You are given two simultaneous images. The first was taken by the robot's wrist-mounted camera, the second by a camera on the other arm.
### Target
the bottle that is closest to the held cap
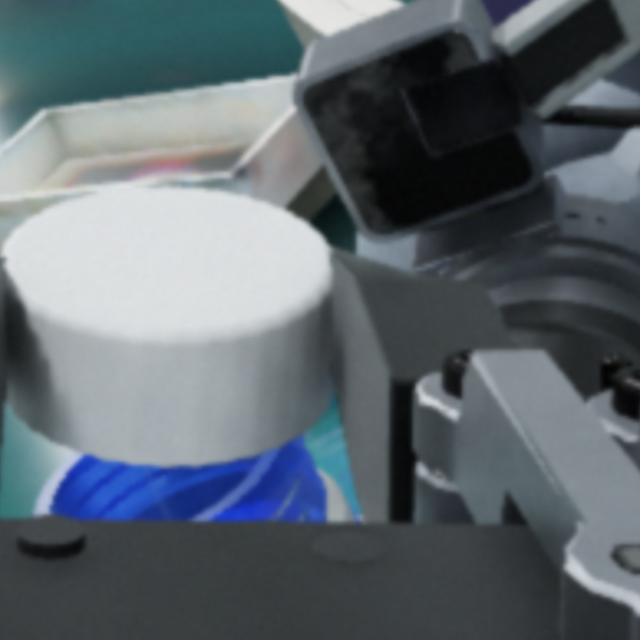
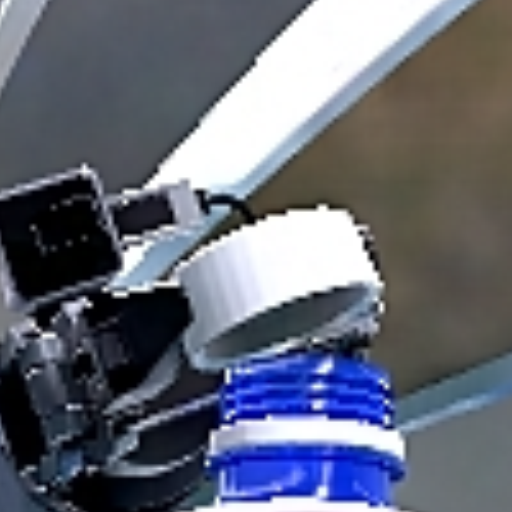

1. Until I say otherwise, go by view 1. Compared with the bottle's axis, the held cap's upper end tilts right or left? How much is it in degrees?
23° right
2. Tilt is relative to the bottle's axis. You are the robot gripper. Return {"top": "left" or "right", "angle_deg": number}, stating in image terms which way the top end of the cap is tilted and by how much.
{"top": "right", "angle_deg": 23}
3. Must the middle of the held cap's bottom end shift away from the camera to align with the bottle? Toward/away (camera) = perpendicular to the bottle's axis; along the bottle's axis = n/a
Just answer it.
no
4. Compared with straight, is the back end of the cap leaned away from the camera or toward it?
Toward the camera
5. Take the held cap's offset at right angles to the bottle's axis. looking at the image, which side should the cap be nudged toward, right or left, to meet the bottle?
left
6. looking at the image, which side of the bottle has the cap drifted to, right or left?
right
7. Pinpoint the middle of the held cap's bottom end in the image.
(166, 377)
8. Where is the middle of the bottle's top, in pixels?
(157, 468)
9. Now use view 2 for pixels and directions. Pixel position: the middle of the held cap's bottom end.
(287, 327)
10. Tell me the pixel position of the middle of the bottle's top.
(307, 377)
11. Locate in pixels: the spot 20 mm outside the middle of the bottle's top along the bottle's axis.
(310, 275)
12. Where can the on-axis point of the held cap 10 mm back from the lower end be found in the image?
(266, 278)
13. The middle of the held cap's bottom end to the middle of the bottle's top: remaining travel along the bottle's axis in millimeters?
8 mm
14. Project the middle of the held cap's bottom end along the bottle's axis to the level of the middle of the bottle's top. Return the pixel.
(286, 370)
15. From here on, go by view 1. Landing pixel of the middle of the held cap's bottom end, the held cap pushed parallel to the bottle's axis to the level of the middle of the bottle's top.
(196, 438)
